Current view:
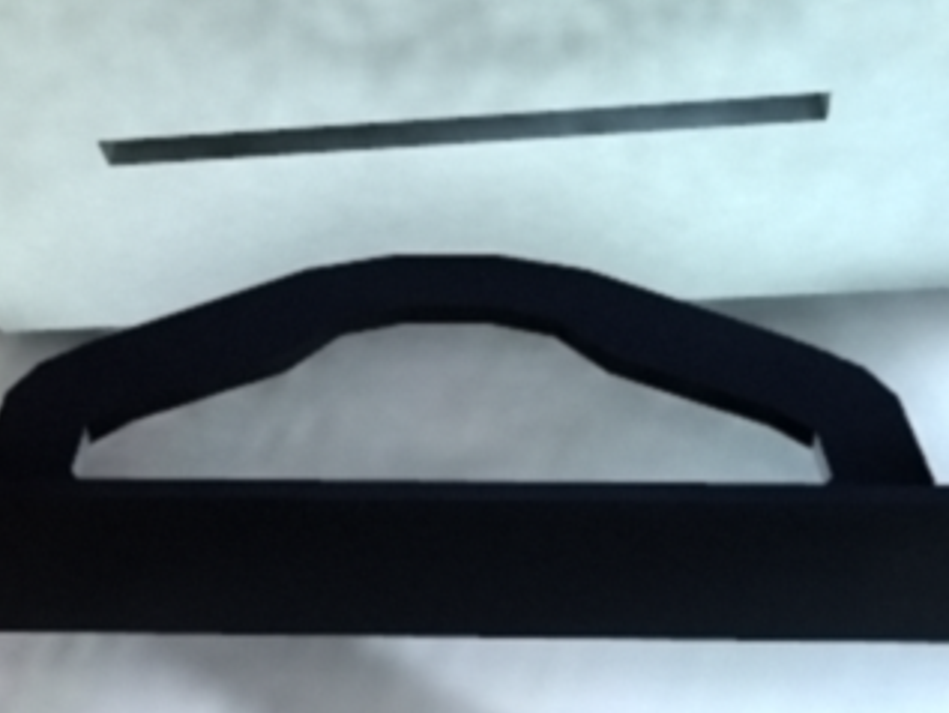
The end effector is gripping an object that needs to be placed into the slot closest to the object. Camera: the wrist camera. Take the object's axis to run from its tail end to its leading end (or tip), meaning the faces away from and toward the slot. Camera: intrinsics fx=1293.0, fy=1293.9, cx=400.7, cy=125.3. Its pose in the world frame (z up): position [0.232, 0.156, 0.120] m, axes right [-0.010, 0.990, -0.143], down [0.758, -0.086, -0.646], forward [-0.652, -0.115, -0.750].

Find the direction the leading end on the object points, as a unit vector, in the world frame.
[-0.95, -0.03, -0.31]

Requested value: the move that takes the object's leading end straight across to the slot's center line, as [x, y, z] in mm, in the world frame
[0.0, 0.3, 0.0]

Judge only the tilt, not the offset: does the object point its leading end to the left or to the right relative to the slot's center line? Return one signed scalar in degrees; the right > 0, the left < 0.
-1

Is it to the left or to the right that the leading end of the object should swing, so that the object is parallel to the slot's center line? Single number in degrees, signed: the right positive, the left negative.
1

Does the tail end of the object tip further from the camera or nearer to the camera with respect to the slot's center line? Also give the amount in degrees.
Nearer, 19 degrees

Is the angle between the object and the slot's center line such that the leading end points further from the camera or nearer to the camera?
Further

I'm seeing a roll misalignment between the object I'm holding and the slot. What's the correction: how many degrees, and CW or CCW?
7° CCW

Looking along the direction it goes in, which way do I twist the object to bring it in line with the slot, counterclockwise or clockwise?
Twist it 7° counterclockwise.

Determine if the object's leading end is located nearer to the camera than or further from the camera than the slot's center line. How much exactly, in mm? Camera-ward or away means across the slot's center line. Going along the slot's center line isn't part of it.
0 mm

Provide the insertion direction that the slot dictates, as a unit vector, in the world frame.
[-1.00, 0.03, 0.00]

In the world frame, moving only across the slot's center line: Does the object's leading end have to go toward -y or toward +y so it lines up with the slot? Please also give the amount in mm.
0 mm

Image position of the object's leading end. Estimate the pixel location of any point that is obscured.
[446, 263]

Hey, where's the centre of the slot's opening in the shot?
[452, 131]

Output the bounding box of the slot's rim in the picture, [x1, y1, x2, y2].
[97, 92, 831, 166]

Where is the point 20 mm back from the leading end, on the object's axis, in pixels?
[448, 497]

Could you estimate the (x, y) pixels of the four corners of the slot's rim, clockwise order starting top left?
[97, 141], [831, 92], [826, 120], [109, 166]

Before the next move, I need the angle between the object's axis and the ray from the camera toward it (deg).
37 degrees

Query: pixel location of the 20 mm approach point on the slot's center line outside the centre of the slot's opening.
[448, 382]

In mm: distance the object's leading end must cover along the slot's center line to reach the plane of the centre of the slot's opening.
11 mm

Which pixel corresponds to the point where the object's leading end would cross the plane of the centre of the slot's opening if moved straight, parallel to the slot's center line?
[449, 131]

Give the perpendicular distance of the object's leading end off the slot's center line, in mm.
0 mm
